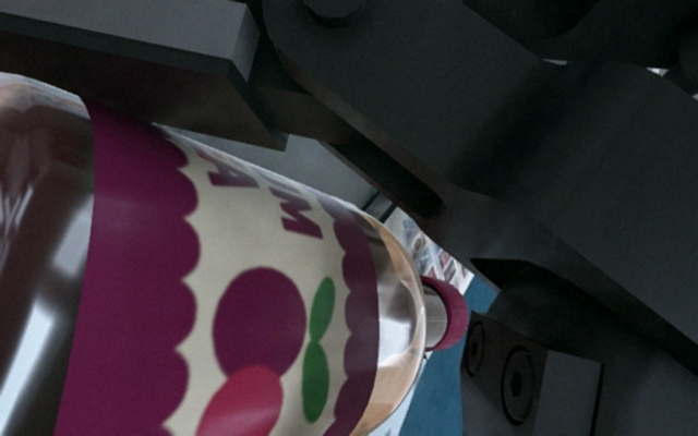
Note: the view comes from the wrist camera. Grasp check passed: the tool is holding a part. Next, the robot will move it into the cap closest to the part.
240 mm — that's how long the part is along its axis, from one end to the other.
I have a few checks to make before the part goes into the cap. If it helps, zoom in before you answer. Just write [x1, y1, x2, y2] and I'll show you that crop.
[230, 176, 490, 436]
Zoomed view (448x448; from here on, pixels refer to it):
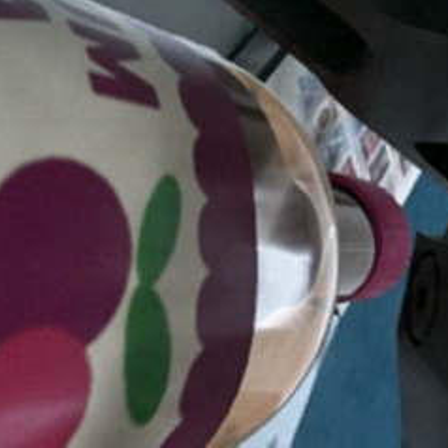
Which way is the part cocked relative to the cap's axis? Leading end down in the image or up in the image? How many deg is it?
0°
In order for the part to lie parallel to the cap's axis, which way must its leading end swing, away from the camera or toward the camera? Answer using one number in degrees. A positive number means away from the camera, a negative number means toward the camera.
-2
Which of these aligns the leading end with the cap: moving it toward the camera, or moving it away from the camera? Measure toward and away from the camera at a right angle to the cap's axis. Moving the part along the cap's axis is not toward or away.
away
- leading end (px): (321, 243)
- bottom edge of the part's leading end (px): (323, 301)
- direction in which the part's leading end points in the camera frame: [0.59, 0.21, 0.78]
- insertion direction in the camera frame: [0.62, 0.20, 0.76]
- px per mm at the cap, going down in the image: 4.3
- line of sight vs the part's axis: 26°
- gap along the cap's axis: 4.1 mm
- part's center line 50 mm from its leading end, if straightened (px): (179, 243)
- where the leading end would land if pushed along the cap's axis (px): (329, 243)
